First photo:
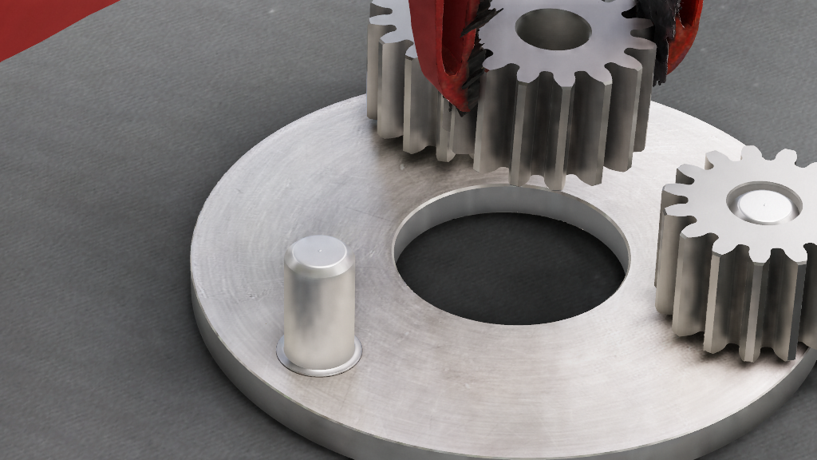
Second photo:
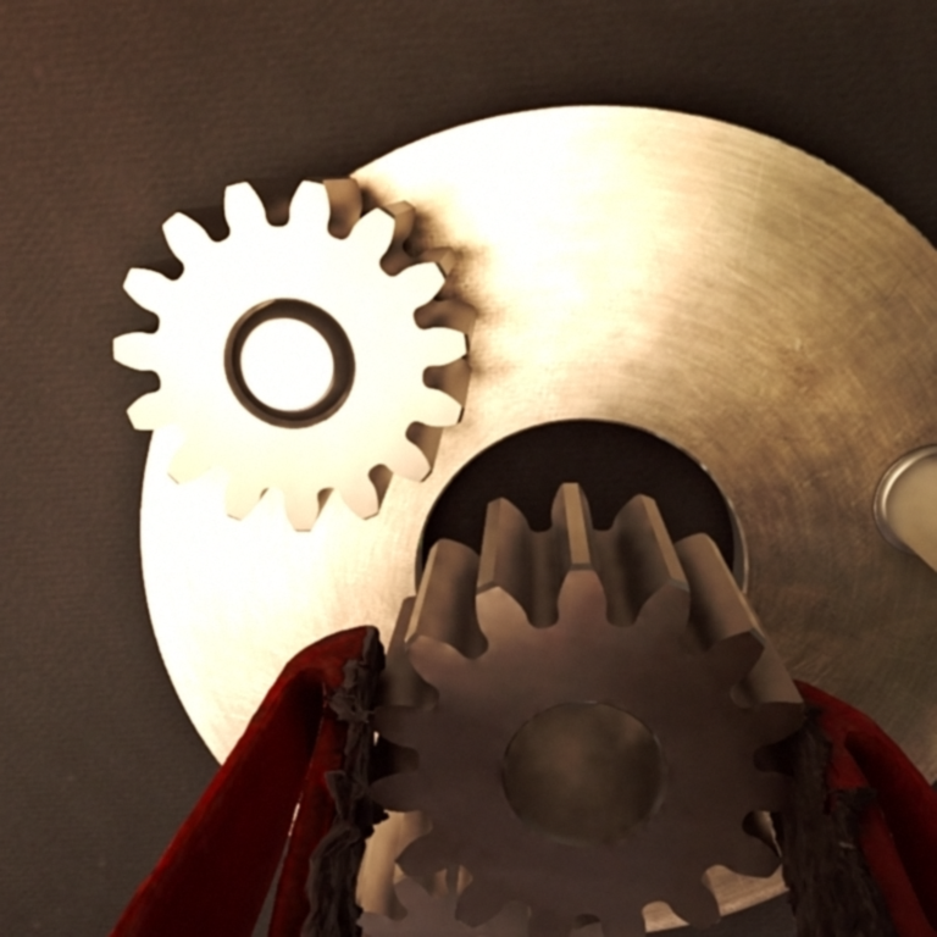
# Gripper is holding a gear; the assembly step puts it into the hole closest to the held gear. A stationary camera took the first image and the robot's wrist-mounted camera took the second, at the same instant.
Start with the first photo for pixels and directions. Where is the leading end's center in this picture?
(544,131)
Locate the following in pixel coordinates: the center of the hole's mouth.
(511,252)
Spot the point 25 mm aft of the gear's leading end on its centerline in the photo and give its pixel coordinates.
(553,30)
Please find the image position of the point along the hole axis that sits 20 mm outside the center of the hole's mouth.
(515,175)
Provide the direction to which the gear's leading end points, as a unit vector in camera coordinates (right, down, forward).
[-0.05, 0.80, 0.59]
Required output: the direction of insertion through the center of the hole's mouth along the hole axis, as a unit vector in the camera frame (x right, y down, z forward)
[-0.02, 0.81, 0.59]
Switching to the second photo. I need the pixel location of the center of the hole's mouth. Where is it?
(579,578)
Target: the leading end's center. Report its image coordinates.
(572,651)
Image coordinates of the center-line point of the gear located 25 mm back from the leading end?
(584,773)
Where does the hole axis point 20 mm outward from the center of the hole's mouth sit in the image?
(590,639)
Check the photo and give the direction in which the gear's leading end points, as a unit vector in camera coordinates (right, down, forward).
[0.06, -0.28, 0.96]
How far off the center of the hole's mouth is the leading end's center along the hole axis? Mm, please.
33.5 mm
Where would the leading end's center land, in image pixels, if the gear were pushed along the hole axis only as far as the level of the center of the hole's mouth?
(558,546)
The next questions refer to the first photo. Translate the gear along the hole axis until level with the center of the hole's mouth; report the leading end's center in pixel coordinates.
(537,261)
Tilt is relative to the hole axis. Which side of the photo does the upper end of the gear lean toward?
The right.
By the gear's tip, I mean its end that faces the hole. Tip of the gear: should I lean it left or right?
Right.
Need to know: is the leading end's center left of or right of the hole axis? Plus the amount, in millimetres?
right, 5.6 mm
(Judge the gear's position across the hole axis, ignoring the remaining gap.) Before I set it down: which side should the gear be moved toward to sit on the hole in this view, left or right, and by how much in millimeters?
Left, 5.6 millimeters
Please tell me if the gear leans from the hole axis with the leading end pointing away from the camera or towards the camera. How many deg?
0°
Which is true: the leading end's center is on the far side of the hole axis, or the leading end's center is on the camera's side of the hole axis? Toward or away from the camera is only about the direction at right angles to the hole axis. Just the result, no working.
camera's side
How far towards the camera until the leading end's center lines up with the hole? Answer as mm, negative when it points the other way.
-3.0
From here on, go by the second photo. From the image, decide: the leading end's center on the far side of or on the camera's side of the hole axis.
camera's side
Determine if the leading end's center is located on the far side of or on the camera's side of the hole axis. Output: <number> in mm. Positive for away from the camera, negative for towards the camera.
-5.9
